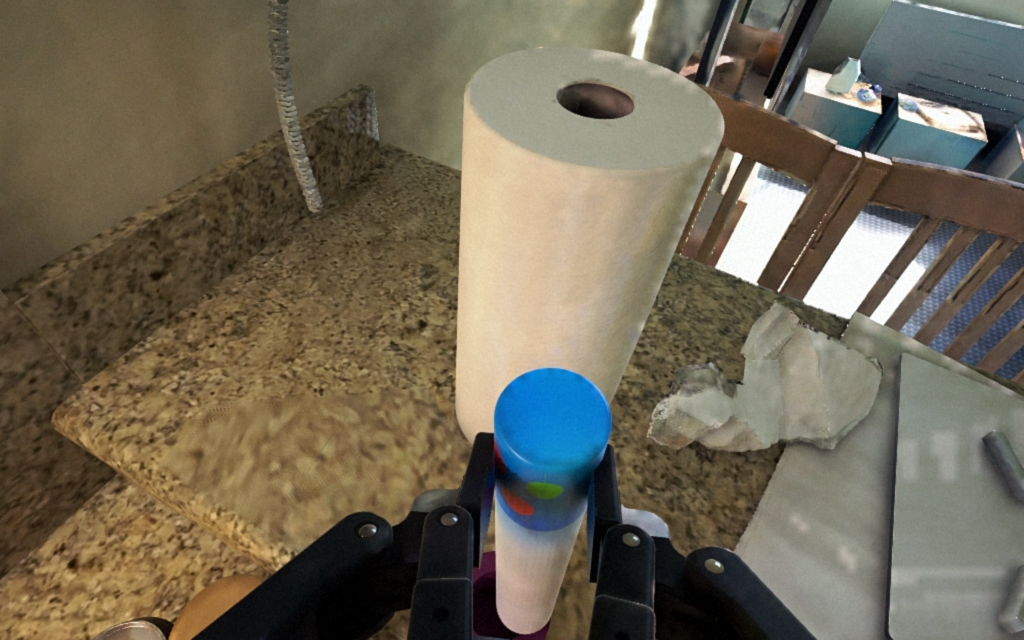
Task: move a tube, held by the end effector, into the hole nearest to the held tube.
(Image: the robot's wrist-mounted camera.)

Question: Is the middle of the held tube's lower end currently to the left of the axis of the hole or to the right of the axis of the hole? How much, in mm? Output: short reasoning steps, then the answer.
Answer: Leading end at (524, 602), hole at (499, 605)
Gap along the axis ≈ 8.2 mm
Pushed straight in, it lands at (523, 605)
Its miss has a component of 24.1 px to the right
Scale that way ≈ 1.62 px/mm
Offset = 24.1 / 1.62 = 14.9 mm
Final answer: 14.9 mm right

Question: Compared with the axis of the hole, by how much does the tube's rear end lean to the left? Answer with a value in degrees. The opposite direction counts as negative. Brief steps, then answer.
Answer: Leading end at (524, 602)
50 mm back along its center line: (526, 579)
If it were straight, that would be at (535, 576)
The difference has a component of 9.0 px to the left
At about 1.87 px/mm, that's 9.0 / 1.87 = 4.8 mm
Its rear end leans asin(4.8 / 50) = 6° that way, so its leading end points to the right
Final answer: +6

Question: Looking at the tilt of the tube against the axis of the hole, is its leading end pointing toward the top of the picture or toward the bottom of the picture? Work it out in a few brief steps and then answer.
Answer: Leading end at (524, 602)
50 mm back along its center line: (526, 579)
If it were straight, that would be at (535, 576)
The difference has a component of 3.0 px toward the bottom of the picture
At about 2.01 px/mm, that's 3.0 / 2.01 = 1.5 mm
Its rear end leans asin(1.5 / 50) = 2° that way, so its leading end points toward the top of the picture
Final answer: up

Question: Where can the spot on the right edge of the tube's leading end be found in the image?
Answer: (553, 602)

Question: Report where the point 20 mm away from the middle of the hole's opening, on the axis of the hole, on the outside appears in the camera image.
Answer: (501, 595)

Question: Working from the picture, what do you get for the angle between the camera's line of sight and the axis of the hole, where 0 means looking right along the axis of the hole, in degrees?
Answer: 15

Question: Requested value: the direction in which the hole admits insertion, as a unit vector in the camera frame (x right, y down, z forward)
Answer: [-0.10, 0.67, 0.74]

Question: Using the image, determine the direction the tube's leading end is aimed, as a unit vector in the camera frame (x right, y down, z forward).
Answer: [0.00, 0.65, 0.76]

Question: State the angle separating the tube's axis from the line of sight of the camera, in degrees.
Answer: 13

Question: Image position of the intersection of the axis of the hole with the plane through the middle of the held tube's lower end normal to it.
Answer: (500, 601)

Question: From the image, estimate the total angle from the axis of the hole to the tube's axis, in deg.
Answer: 6
